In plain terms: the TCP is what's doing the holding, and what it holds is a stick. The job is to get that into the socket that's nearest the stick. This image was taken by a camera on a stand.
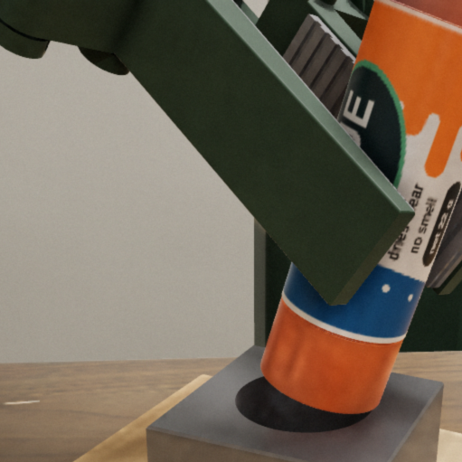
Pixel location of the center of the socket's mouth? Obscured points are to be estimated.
(305, 399)
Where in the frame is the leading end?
(320, 382)
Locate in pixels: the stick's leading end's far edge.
(320, 357)
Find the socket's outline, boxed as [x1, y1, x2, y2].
[235, 370, 373, 432]
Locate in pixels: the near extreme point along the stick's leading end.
(320, 410)
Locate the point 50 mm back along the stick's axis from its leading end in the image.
(396, 164)
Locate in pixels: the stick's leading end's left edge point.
(260, 365)
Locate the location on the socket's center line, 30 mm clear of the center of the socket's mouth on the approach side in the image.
(308, 271)
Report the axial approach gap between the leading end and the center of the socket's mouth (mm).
5.5 mm
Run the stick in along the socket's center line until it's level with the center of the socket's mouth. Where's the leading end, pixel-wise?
(320, 404)
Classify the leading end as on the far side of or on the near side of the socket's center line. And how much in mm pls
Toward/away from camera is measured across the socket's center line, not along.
Near side, 2.3 mm
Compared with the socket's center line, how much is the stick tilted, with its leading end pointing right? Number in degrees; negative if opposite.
-16
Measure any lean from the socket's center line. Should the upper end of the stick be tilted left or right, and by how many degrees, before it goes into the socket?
Left, 16 degrees
